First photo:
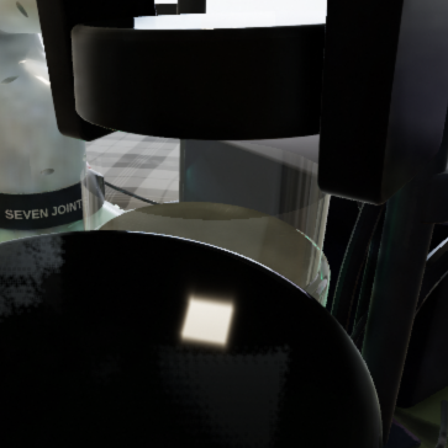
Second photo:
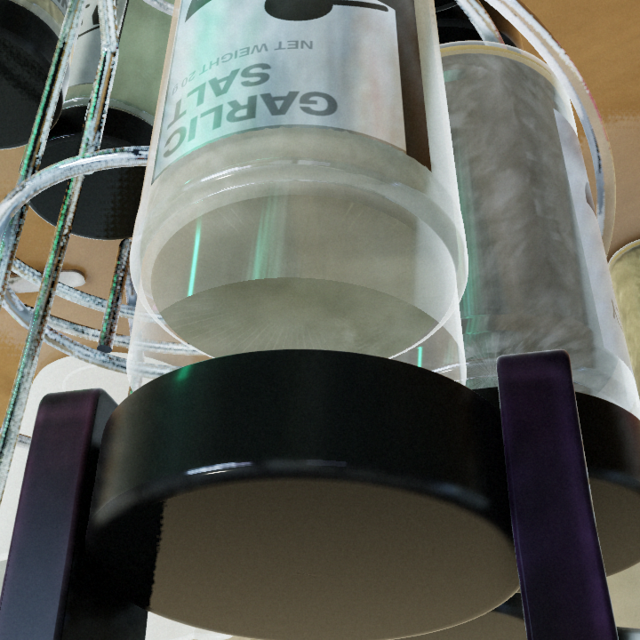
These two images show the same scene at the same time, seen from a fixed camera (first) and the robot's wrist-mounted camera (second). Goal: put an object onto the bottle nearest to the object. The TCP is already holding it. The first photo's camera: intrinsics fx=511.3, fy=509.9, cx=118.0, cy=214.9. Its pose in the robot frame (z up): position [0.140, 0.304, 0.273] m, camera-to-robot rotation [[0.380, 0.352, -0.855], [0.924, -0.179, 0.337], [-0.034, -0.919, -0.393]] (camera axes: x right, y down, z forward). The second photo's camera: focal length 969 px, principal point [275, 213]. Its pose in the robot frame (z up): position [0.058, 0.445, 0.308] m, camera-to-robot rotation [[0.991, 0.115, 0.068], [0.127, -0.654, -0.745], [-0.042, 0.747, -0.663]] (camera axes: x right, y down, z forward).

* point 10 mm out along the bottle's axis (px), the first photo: [200, 186]
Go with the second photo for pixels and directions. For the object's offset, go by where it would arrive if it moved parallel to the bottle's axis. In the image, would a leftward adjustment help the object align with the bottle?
Yes
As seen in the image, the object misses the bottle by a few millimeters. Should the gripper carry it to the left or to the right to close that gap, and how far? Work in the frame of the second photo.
To the left, 1.9 mm
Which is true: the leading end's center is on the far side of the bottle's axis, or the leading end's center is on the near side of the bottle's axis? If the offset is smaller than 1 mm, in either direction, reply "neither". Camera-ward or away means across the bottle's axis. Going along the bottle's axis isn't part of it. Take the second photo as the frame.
near side
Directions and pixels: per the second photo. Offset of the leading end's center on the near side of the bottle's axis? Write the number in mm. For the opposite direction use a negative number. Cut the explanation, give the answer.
2.1
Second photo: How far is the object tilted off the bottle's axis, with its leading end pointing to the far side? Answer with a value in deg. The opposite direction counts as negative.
0
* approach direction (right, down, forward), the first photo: [0.03, 0.92, 0.39]
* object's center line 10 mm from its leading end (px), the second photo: [306, 551]
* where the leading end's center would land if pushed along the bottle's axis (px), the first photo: [214, 241]
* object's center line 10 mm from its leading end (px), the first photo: [223, 35]
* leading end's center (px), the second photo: [308, 461]
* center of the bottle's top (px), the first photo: [198, 240]
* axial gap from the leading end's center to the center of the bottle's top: 24.0 mm
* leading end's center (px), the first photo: [220, 103]
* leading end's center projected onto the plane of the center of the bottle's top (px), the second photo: [312, 286]
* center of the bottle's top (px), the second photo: [297, 296]
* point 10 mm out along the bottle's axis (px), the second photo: [294, 362]
